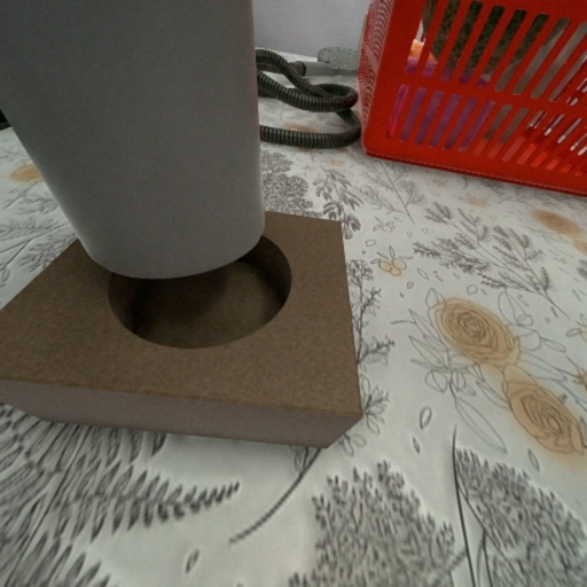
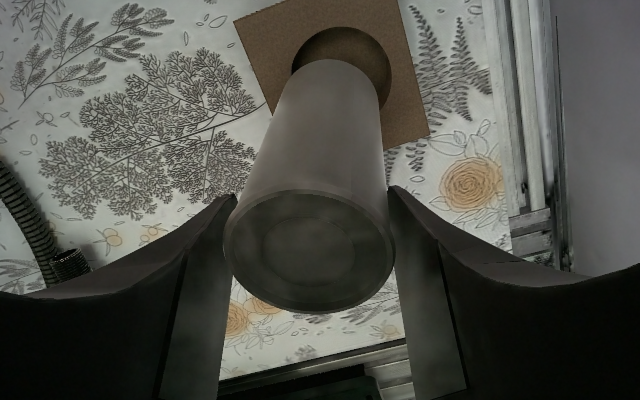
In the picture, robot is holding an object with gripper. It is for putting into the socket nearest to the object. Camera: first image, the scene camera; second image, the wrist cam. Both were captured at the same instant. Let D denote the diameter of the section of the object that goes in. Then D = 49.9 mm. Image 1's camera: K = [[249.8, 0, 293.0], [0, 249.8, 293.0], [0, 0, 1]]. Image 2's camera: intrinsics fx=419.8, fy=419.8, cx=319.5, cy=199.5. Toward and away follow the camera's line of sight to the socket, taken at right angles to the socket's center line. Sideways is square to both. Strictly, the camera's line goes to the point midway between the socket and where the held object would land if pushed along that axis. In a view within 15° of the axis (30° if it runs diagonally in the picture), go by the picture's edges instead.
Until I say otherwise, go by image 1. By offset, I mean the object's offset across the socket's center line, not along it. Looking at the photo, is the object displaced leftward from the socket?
Yes
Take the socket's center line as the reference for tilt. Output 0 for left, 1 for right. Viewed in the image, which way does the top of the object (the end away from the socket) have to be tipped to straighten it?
1
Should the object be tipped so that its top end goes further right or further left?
right
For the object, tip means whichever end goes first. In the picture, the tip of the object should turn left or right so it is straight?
left
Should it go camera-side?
Yes.
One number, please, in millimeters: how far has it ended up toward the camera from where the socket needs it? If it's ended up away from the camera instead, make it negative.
-12 mm
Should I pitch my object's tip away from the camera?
Yes.
